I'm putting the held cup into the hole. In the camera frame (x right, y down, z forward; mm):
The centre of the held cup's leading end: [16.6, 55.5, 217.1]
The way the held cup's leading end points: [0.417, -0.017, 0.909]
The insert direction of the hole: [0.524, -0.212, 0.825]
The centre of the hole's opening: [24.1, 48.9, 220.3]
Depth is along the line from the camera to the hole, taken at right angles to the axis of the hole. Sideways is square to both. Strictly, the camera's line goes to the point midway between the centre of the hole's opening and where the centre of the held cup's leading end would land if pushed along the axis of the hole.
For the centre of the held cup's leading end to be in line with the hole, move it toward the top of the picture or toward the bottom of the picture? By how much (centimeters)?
up, 0.05 cm
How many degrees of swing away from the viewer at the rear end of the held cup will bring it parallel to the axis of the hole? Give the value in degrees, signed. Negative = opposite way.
+13.4
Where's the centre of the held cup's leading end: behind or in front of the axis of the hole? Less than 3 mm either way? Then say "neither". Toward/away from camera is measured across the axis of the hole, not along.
behind
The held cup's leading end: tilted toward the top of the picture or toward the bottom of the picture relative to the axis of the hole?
down
